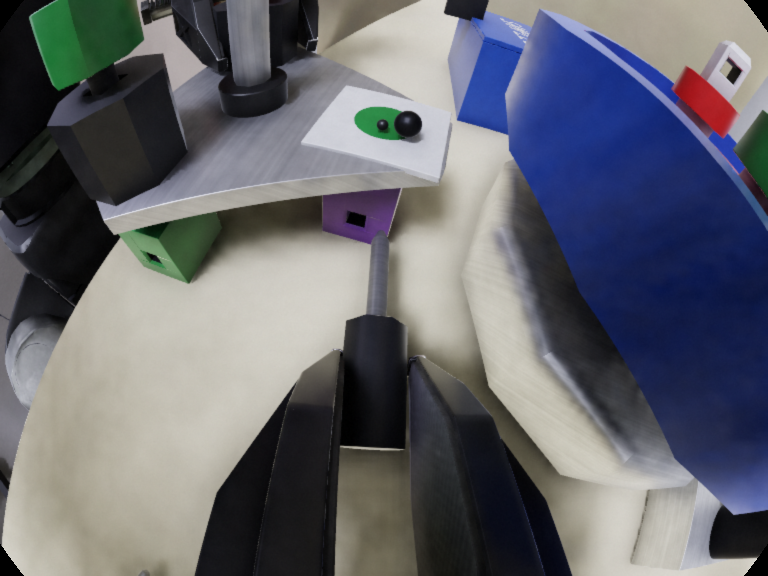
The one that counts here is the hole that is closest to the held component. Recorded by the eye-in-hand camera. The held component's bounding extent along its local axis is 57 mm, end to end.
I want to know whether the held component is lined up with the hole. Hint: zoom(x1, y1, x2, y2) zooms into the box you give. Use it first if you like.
zoom(300, 180, 450, 330)
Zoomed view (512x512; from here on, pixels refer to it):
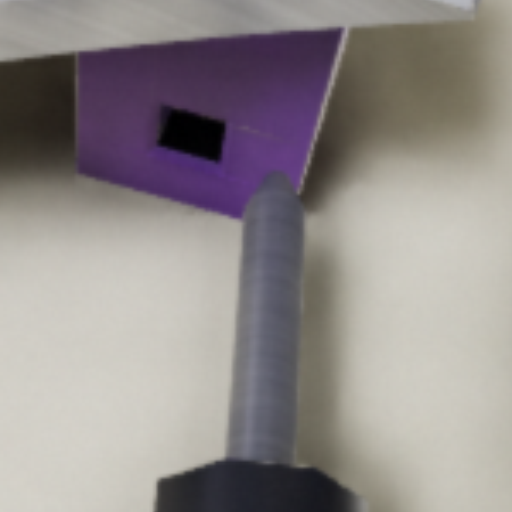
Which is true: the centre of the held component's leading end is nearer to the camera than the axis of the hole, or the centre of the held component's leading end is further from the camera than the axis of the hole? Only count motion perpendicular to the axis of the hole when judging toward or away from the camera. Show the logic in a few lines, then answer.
Leading end at [277, 176], hole at [189, 138]
Gap along the axis ≈ 6.5 mm
Pushed straight in, it lands at [295, 121]
Its miss has a component of 52.8 px nearer to the camera
Scale that way ≈ 7.29 px/mm
Offset = 52.8 / 7.29 = 7.2 mm
=> nearer
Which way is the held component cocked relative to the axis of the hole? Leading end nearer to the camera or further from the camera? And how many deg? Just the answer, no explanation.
further, 4°
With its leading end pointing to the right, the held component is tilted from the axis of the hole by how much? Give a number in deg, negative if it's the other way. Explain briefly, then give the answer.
Leading end at [277, 176]
20 mm back along its center line: [264, 386]
If it were straight, that would be at [210, 380]
The difference has a component of 52.6 px to the right
At about 13.72 px/mm, that's 52.6 / 13.72 = 3.8 mm
Its rear end leans asin(3.8 / 20) = 11° that way, so its leading end points to the left
=> -11
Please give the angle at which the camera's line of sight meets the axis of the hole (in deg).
51°
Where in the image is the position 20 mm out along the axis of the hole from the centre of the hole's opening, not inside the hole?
[118, 316]
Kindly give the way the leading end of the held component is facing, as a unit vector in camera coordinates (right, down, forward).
[0.04, -0.86, 0.51]
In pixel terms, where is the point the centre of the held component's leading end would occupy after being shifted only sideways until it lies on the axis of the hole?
[167, 191]
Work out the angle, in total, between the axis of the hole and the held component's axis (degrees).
12°
